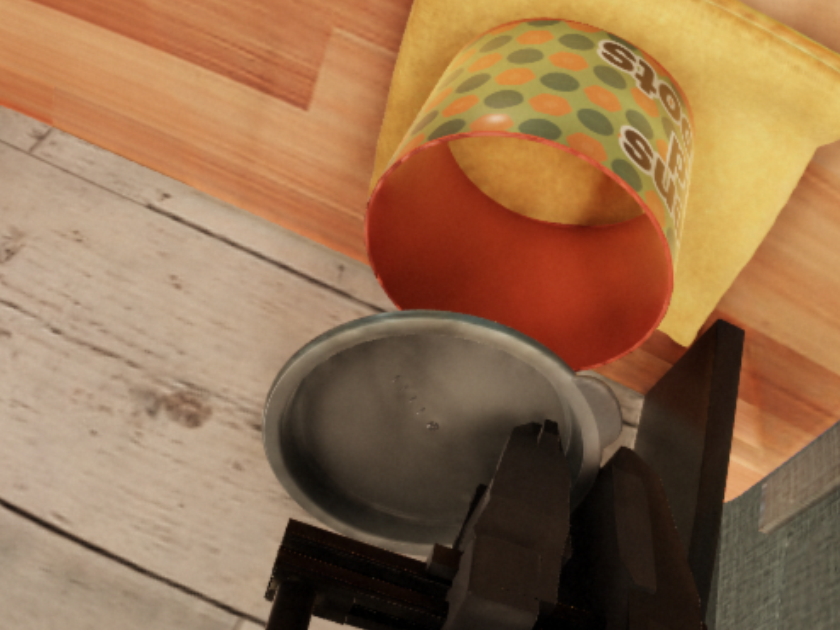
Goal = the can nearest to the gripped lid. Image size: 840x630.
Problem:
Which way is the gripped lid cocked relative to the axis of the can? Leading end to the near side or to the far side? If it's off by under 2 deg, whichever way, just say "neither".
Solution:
far side
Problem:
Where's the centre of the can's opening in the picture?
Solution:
(513, 266)
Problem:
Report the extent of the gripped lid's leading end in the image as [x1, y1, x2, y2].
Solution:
[293, 316, 574, 519]
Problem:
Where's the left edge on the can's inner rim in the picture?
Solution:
(369, 215)
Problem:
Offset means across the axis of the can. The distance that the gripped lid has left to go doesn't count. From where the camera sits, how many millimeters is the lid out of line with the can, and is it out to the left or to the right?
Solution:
4.0 mm, to the left
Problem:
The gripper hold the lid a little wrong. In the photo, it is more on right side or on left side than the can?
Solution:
Left side
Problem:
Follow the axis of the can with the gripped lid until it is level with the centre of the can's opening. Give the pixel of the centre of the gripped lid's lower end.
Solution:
(470, 327)
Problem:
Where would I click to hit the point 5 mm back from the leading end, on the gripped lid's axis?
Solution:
(430, 447)
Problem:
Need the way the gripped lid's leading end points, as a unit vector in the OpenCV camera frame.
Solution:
[-0.02, -0.70, 0.72]
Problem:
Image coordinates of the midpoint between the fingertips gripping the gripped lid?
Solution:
(561, 474)
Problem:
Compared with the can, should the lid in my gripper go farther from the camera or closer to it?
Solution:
It should go closer to the camera.
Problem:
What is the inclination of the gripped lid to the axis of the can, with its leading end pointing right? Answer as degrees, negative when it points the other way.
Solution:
-10.5
